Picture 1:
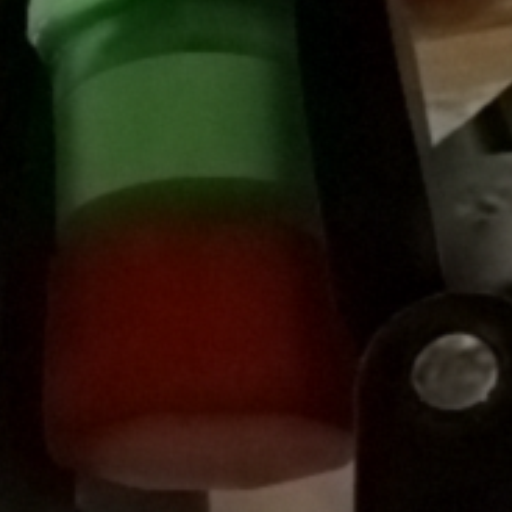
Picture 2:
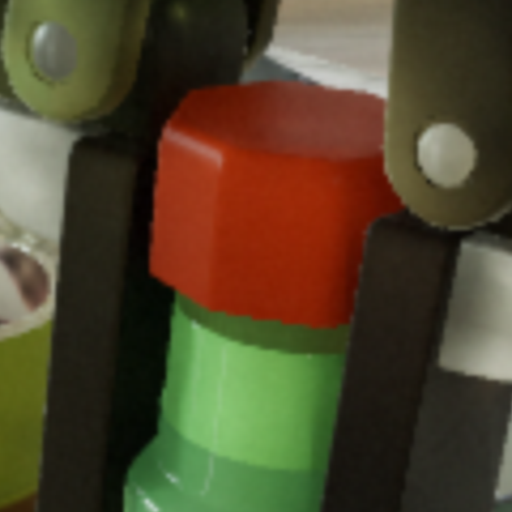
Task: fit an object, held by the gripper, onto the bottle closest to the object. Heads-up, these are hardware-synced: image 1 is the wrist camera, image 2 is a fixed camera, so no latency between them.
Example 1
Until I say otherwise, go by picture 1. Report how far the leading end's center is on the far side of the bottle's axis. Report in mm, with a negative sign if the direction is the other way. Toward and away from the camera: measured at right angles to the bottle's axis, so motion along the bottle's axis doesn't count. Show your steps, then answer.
Picture 1: leading end at (205, 291), bottle at (201, 244)
Picture 2: leading end at (289, 273), bottle at (299, 303)
Let g be the gap along the axis, d the offset away from picture 1's camera, and s the offset to the right in picture 1
s ≈ 0.2 mm
In picture 1 it looks 3.7 mm out along the axis: 0.9 g + 0.43 d = 3.7
In picture 2 it looks 2.4 mm out along the axis: 0.93 g - 0.27 d - 0.26 s = 2.4
Solving: g = 3.2 mm, d = 1.9 mm
So: 1.9

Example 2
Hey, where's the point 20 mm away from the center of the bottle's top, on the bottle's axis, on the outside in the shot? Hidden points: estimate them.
(212, 494)

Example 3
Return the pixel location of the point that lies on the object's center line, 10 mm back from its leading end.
(209, 412)

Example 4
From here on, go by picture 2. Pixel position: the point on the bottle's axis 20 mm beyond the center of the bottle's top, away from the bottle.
(323, 76)

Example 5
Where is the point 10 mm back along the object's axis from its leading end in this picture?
(301, 159)

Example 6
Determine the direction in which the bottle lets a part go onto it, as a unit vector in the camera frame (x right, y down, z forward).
[-0.07, 0.84, 0.53]

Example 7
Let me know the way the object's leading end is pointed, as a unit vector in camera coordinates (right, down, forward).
[-0.07, 0.85, 0.51]

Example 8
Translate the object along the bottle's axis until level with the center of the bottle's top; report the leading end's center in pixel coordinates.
(286, 308)

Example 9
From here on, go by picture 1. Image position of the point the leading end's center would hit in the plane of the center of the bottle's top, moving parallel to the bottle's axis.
(204, 254)
